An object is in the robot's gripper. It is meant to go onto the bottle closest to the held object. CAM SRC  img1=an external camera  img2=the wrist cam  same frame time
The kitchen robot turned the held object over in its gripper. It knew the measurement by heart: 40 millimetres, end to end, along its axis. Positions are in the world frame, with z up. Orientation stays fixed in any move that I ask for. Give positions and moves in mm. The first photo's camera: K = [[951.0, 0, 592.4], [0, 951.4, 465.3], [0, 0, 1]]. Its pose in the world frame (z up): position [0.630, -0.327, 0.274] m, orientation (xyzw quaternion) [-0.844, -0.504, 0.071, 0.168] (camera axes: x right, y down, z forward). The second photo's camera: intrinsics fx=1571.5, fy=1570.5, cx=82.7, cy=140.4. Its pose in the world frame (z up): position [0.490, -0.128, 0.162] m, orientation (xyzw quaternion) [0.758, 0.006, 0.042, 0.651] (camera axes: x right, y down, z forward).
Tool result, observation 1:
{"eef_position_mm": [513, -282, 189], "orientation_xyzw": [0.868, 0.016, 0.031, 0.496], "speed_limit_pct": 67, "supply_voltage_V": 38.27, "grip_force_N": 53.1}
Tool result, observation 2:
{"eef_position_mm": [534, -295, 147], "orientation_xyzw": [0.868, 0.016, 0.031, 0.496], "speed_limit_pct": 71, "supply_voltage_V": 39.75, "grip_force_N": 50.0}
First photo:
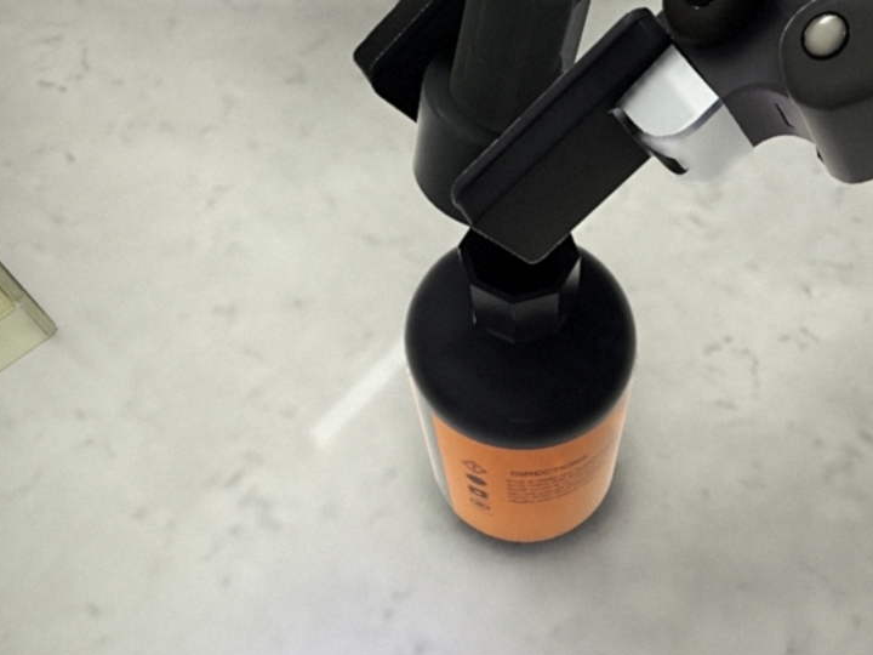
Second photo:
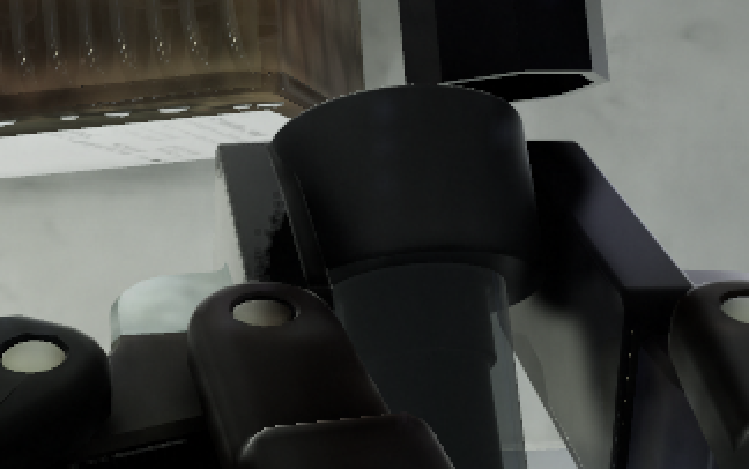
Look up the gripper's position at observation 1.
[513, -282, 189]
